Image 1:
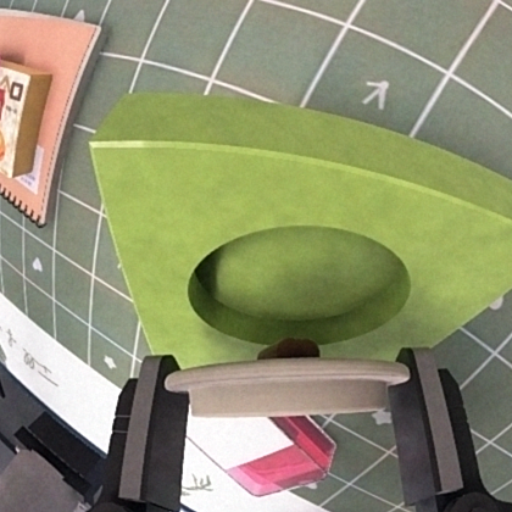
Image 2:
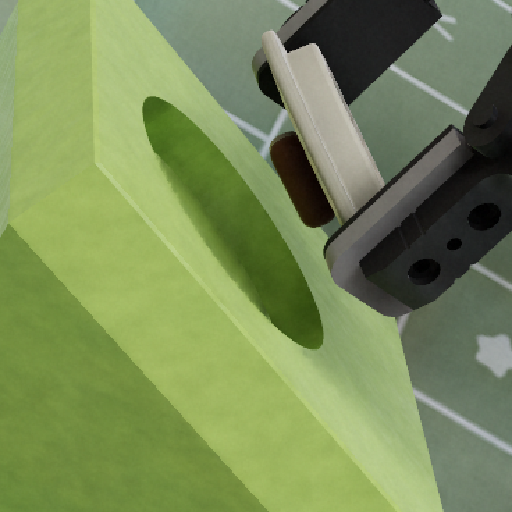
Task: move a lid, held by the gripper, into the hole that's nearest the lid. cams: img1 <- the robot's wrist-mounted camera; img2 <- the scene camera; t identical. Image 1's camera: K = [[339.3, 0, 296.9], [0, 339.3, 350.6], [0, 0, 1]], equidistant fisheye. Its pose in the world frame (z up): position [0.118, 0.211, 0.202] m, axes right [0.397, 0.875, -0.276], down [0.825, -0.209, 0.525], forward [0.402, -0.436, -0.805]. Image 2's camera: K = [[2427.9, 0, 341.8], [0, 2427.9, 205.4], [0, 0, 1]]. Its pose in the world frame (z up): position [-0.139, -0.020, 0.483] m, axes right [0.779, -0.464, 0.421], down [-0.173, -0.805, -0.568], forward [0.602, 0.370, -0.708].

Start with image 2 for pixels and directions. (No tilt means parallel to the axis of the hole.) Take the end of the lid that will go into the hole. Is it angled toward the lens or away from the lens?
Toward the lens

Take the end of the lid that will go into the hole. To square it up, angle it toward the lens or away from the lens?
Away from the lens

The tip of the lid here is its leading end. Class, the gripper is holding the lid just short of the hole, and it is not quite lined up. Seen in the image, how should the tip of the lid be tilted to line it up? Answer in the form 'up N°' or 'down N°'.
down 9.0°

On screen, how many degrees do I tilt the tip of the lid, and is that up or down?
9.0°, down

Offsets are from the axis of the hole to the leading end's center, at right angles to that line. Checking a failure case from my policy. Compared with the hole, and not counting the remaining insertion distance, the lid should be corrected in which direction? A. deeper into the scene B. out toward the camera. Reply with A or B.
A

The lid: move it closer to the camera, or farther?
Farther

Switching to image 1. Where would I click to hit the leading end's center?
(286, 343)

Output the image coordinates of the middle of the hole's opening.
(299, 302)

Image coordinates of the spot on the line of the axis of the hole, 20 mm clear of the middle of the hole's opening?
(302, 369)

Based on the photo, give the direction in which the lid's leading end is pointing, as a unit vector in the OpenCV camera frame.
[-0.04, -0.98, 0.18]

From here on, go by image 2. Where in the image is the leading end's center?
(285, 187)

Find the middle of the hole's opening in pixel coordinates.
(234, 222)

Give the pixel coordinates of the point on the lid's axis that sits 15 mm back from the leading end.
(352, 156)

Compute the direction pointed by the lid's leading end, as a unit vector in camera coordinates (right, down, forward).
[-0.90, 0.43, 0.04]

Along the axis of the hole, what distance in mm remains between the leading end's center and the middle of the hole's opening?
13.9 mm

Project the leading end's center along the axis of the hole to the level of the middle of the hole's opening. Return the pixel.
(230, 225)

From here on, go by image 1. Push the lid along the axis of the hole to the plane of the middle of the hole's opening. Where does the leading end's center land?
(285, 297)

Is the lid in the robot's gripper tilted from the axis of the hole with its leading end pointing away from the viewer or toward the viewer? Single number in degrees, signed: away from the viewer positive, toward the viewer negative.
-12.2

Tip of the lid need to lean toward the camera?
No
